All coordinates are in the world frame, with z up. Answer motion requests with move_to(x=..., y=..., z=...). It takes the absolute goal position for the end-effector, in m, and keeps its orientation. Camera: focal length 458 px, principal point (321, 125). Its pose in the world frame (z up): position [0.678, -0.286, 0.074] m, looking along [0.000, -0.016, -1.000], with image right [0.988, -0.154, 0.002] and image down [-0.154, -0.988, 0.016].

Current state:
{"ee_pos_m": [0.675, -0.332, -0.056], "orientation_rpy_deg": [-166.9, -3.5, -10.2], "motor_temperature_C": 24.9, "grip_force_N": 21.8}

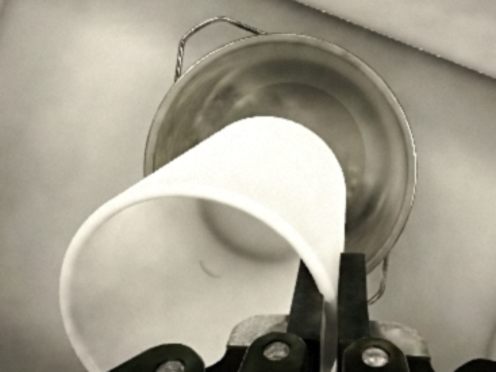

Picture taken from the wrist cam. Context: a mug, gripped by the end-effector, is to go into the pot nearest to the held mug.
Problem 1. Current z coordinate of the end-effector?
-0.056 m

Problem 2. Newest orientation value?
[-166.9, -3.5, -10.2]

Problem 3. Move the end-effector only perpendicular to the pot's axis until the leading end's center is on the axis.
move_to(x=0.680, y=-0.325, z=-0.056)
